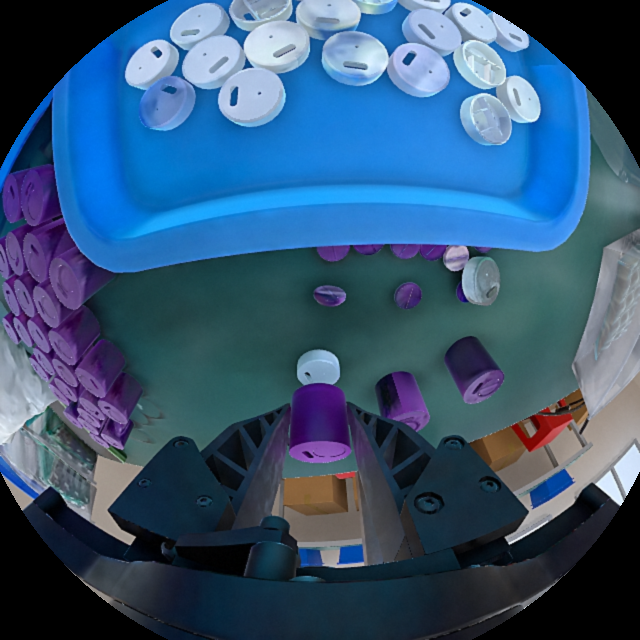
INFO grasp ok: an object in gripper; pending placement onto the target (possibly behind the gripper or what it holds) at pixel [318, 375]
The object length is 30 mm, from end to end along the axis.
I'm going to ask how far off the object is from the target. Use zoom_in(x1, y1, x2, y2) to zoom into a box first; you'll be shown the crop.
zoom_in(220, 320, 390, 490)
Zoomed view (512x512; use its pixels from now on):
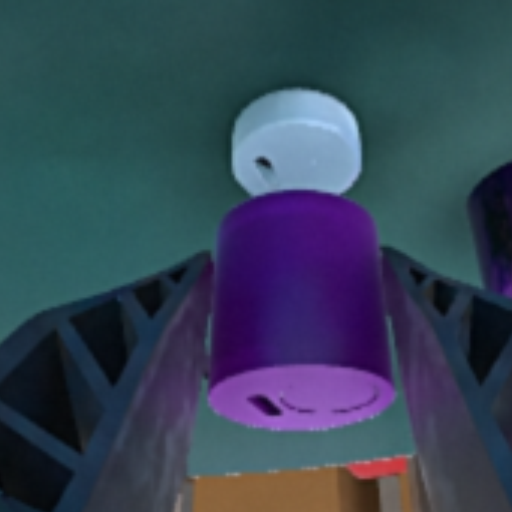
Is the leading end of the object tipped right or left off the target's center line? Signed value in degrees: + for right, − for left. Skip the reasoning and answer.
0
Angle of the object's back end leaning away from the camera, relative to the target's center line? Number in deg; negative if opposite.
4
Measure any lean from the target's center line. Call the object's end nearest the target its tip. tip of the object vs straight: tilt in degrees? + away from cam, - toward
-4°
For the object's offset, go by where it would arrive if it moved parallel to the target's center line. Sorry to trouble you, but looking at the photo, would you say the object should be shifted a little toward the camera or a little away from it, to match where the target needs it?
toward
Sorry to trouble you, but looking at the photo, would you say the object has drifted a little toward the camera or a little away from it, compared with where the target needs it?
away
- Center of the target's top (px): (297, 166)
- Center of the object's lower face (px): (296, 237)
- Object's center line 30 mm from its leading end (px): (301, 401)
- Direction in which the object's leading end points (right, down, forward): [-0.03, -0.61, 0.79]
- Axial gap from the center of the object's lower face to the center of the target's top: 11.8 mm
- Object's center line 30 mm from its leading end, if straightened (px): (301, 395)
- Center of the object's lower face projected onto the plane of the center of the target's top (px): (295, 185)
